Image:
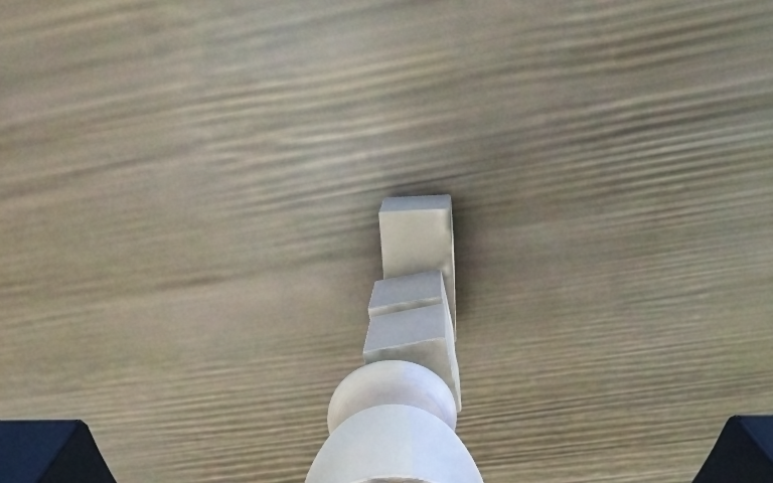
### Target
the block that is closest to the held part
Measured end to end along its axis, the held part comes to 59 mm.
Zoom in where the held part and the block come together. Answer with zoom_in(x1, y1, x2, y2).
zoom_in(260, 213, 530, 483)
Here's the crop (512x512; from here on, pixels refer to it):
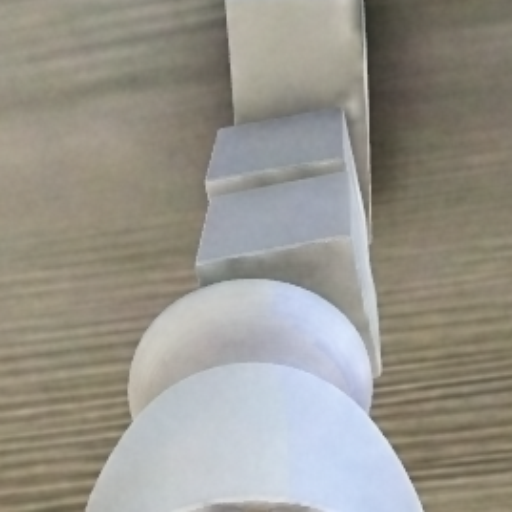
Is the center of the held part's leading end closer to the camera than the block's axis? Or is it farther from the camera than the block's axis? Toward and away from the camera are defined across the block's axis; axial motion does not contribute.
Farther
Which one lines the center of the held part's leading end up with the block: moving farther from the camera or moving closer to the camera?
Closer
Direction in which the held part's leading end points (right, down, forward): [0.00, -0.31, 0.95]
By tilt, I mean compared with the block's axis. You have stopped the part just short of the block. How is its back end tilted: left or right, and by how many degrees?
Right, 4°
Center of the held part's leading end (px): (250,385)
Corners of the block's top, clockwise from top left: (190,266), (351,237), (384,380), (229,406)
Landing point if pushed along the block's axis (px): (255,334)
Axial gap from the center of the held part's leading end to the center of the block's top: 16 mm
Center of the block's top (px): (288,324)
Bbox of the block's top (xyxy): [190, 237, 384, 406]
